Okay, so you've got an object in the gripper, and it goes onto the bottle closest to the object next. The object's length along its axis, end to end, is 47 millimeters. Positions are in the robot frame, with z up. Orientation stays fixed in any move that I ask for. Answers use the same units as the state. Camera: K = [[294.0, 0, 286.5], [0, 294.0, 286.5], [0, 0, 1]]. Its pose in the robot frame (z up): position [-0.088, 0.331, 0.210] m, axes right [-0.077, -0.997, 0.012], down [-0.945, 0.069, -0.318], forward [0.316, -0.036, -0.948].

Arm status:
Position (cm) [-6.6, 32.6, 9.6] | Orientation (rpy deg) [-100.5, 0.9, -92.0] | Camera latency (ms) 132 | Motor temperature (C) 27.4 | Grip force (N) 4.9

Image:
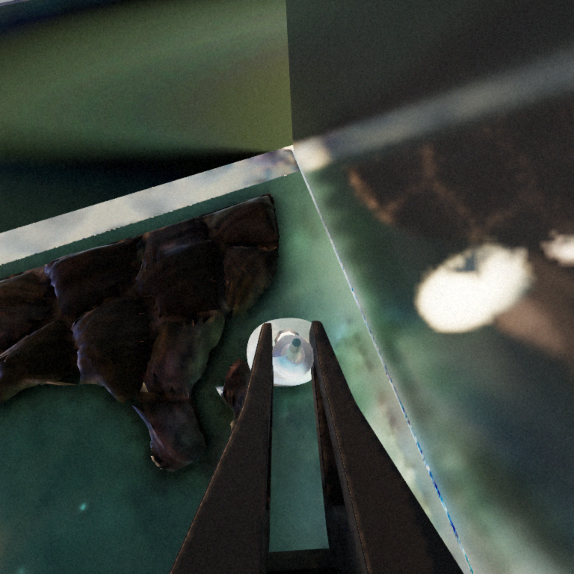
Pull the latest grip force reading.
4.9 N

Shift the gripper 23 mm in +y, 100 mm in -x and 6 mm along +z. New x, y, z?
[-16.6, 34.9, 10.2]
